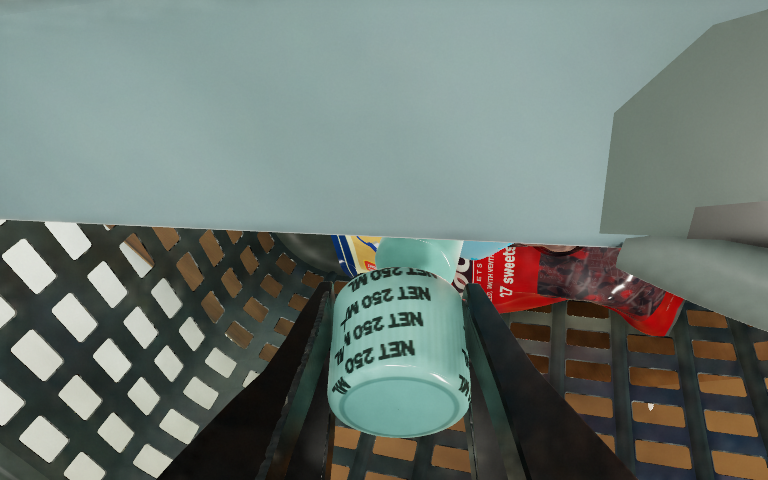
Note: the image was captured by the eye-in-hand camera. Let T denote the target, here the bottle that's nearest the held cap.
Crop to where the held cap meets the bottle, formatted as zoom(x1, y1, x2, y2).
zoom(280, 130, 630, 480)
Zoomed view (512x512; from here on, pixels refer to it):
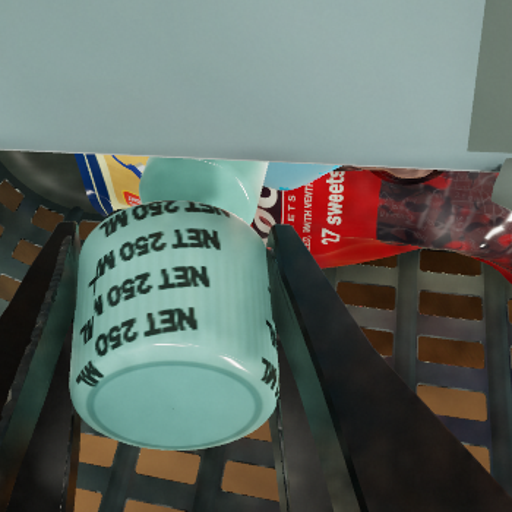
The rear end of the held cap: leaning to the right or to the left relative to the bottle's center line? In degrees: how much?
right, 14°
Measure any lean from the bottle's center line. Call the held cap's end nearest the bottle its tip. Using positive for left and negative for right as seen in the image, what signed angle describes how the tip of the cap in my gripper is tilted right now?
14°
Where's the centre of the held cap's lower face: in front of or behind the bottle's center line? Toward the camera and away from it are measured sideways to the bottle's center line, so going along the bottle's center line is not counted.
in front
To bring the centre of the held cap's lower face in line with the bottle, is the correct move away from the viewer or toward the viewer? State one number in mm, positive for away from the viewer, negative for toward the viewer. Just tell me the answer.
4.8
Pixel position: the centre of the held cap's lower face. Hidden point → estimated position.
x=173, y=260
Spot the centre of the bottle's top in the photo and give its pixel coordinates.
x=194, y=204
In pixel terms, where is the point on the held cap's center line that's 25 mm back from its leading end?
x=174, y=388
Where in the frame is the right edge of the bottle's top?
x=252, y=223
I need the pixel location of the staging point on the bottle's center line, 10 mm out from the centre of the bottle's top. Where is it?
x=183, y=241
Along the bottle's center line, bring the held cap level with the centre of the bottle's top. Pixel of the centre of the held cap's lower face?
x=197, y=187
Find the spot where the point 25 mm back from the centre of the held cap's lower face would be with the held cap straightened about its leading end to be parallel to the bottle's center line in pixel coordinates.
x=134, y=383
